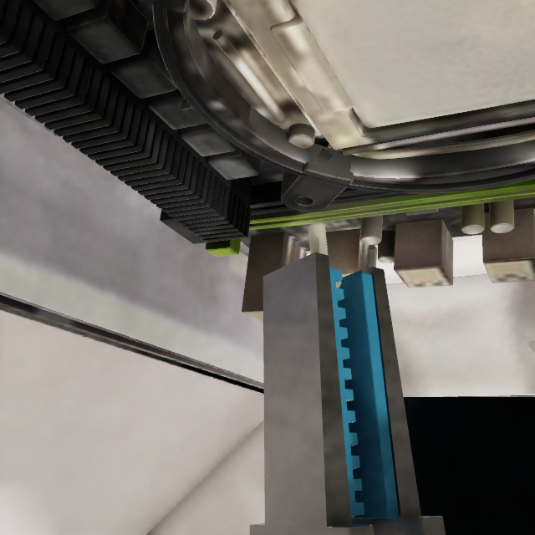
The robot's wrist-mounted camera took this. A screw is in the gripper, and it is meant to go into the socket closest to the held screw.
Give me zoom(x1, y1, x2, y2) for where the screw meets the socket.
zoom(240, 120, 390, 270)
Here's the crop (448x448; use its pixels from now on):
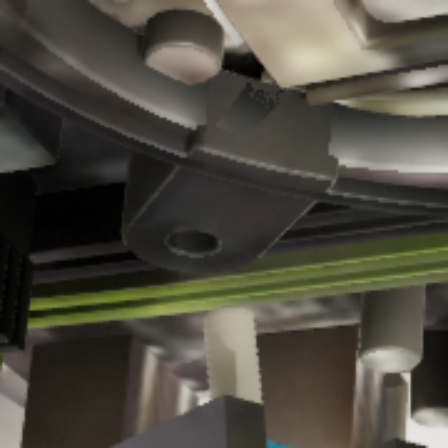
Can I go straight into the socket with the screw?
No. Swing the screw's back end 9° left, pivoting on its leading end. Move the screw 0.0031 m left and 0.0090 m to the far side. Then guide it straight in.
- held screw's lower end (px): (227, 313)
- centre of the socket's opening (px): (193, 243)
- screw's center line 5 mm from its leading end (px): (233, 374)
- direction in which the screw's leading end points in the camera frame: [-0.06, -0.94, 0.35]
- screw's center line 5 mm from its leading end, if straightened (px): (223, 374)
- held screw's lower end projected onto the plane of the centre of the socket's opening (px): (236, 194)
